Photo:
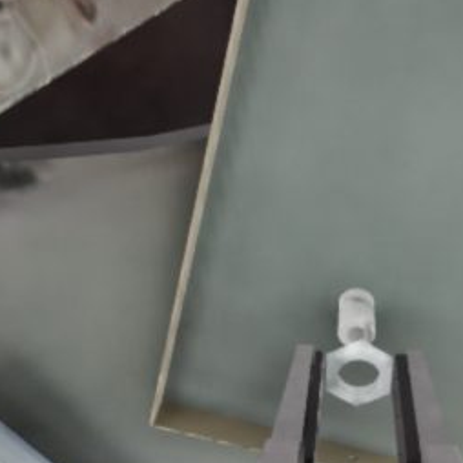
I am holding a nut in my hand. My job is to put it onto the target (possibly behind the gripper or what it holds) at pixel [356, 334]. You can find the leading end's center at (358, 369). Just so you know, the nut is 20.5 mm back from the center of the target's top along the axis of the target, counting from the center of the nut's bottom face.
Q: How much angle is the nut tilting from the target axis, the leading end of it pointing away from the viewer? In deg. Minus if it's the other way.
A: 3
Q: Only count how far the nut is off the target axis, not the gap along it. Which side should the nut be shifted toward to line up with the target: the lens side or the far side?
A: the far side
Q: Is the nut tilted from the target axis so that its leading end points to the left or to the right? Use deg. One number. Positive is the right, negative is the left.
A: 1
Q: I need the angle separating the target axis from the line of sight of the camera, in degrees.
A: 35
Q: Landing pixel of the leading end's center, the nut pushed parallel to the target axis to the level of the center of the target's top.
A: (358, 327)
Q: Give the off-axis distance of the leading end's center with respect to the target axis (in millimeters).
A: 2.9
